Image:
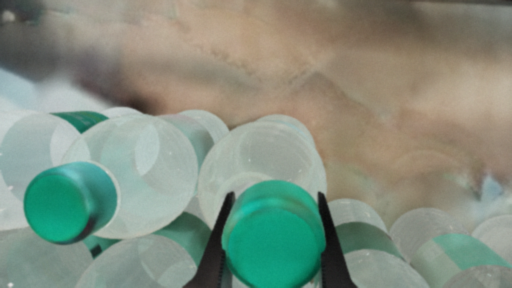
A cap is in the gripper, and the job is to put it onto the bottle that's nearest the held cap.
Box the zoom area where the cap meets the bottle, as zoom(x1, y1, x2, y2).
zoom(170, 48, 410, 288)
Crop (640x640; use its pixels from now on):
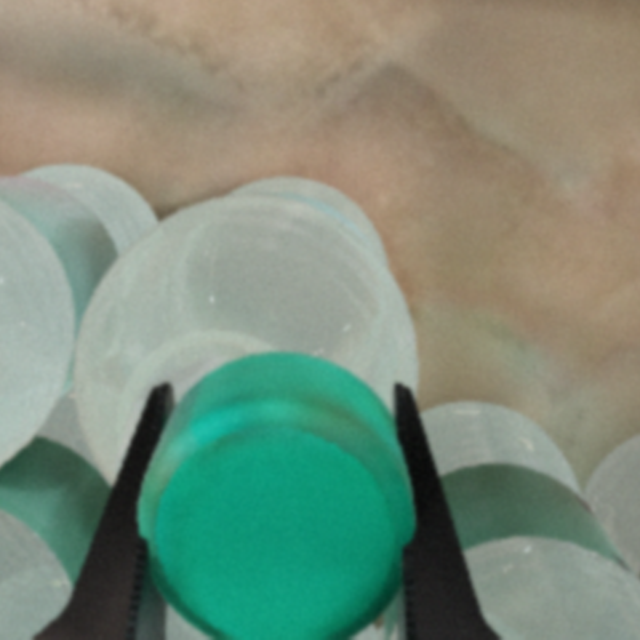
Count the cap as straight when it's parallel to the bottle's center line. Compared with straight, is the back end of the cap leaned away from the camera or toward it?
Away from the camera
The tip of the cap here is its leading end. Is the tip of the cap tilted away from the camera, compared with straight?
No
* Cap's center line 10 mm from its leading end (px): [277, 506]
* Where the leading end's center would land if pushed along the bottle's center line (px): [287, 439]
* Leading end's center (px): [282, 468]
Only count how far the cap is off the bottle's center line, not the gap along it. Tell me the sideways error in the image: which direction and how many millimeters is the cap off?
Right, 10 mm
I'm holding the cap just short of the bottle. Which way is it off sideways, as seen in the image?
Right.
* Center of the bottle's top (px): [203, 465]
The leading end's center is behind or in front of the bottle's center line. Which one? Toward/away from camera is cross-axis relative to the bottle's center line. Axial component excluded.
In front
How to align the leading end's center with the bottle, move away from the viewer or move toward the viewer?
Away
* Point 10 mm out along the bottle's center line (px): [193, 489]
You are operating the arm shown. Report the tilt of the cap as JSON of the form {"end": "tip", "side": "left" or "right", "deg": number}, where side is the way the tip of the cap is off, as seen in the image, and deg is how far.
{"end": "tip", "side": "left", "deg": 2.2}
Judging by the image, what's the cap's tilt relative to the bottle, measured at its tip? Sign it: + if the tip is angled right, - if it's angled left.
-2.2°
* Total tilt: 6.9°
